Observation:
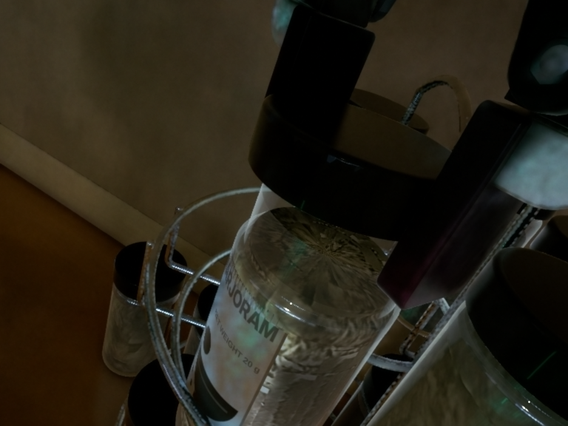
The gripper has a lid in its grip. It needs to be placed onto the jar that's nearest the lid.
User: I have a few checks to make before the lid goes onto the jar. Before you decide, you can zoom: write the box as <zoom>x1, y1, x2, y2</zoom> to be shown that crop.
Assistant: <zoom>200, 20, 550, 370</zoom>
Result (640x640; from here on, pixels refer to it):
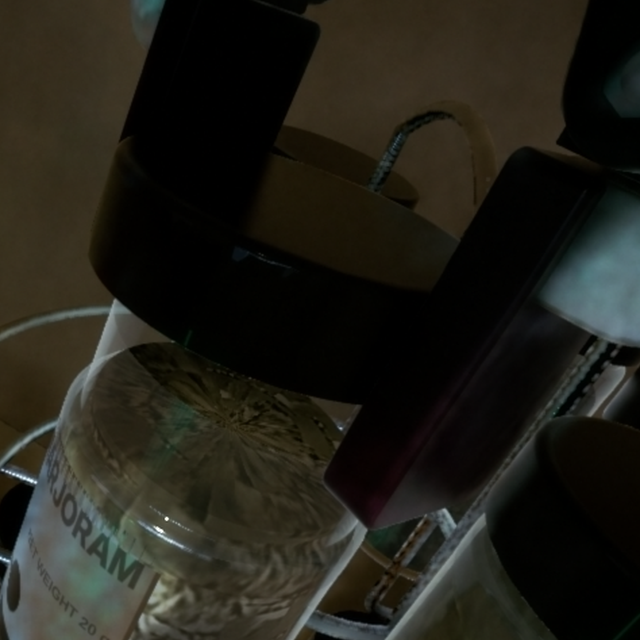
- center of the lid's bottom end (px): (267, 297)
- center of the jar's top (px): (230, 424)
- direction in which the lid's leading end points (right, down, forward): [-0.29, 0.84, 0.46]
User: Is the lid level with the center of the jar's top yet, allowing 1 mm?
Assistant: no
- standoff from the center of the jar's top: 18 mm
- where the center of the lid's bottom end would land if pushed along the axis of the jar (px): (214, 409)
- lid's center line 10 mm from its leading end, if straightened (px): (302, 223)
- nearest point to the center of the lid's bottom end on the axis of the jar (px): (286, 311)
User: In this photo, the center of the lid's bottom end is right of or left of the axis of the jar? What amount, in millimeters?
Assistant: 3 mm left
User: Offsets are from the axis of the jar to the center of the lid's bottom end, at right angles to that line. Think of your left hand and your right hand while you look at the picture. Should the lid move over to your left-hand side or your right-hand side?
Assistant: It should move over to the right-hand side.
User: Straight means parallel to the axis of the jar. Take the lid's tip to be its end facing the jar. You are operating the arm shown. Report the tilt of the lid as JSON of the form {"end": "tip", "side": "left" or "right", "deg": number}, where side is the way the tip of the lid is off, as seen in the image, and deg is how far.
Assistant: {"end": "tip", "side": "right", "deg": 3}
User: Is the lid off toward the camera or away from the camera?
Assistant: away from the camera
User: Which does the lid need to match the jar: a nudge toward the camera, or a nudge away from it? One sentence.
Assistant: It needs a nudge toward the camera.
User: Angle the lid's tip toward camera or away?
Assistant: away
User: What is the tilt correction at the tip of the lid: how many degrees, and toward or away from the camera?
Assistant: 2° away from the camera
